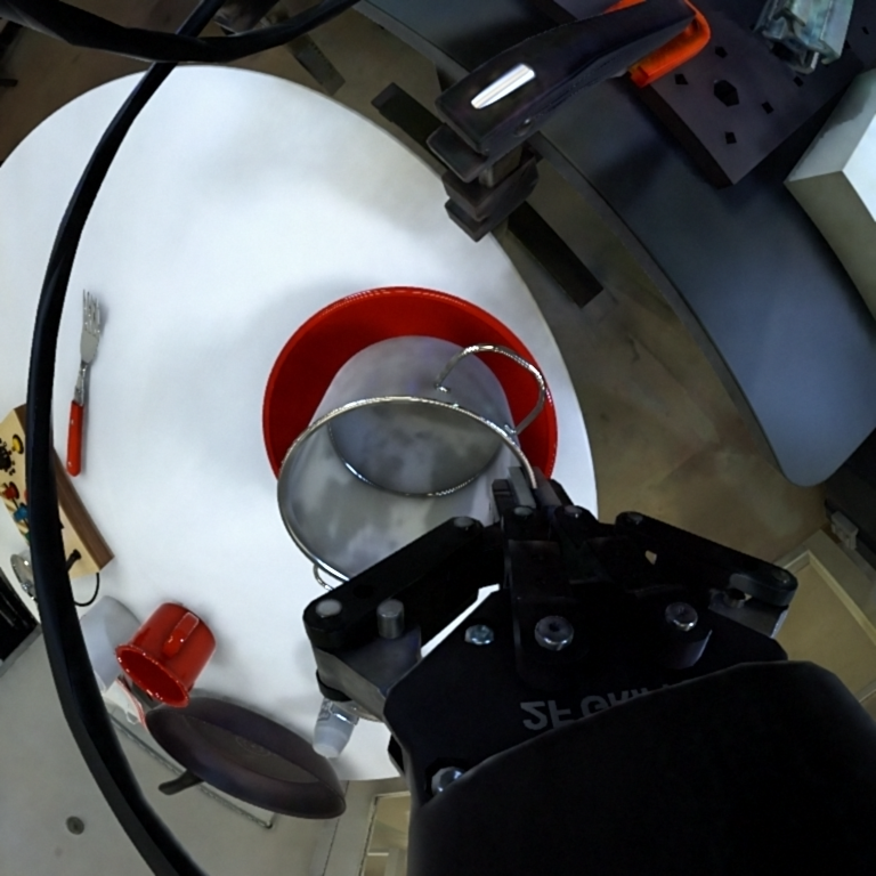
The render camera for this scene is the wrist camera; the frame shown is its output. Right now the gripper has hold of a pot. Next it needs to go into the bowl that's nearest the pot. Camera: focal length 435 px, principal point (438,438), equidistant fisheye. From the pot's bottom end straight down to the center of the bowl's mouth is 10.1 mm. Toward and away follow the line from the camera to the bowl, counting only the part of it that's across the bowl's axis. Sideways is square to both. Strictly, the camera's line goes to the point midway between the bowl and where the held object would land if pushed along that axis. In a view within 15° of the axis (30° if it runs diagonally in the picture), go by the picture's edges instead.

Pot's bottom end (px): (416,423)
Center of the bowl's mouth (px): (401,445)
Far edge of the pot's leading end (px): (383,489)
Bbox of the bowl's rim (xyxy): [268, 297, 548, 562]
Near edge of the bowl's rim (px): (464,310)
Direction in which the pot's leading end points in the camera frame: [0.01, -0.52, 0.86]
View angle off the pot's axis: 29 degrees
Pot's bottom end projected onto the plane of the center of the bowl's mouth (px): (419,416)
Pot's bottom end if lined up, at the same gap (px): (397,452)
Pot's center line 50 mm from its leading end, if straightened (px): (396,468)

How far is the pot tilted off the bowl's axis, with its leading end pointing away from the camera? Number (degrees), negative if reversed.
-6

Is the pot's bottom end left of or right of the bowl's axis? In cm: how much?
Right, 0.21 cm

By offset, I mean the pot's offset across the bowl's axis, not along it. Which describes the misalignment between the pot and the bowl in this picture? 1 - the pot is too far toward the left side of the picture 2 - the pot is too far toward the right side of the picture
2

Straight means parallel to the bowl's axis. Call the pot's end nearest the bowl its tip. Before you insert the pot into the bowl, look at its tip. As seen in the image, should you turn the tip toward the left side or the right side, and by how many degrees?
The right side, 9 degrees

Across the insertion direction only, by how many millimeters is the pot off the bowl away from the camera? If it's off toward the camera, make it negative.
-18.4 mm

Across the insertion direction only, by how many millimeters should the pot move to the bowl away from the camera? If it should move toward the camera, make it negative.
+18.4 mm
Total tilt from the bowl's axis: 11 degrees
